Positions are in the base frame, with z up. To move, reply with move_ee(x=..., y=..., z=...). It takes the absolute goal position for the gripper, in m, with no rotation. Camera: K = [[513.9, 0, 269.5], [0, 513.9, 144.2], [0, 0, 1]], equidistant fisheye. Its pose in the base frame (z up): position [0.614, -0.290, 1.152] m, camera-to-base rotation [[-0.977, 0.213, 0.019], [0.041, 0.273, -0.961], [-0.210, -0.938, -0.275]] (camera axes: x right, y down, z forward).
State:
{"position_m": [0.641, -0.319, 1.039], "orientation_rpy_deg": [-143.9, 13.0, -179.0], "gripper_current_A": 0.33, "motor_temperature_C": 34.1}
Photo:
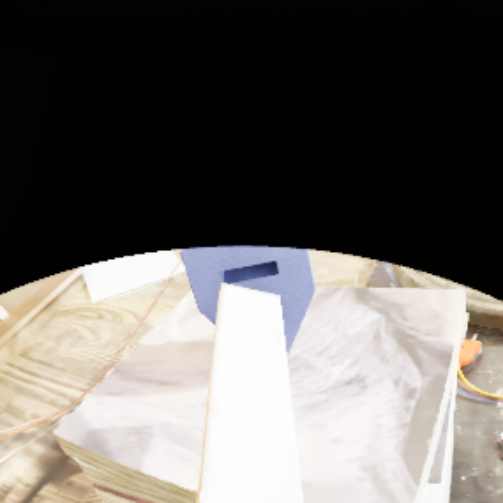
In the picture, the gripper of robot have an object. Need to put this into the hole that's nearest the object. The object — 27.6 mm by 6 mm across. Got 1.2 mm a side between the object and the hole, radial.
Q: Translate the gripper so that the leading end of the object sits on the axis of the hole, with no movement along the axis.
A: move_ee(x=0.642, y=-0.319, z=1.035)
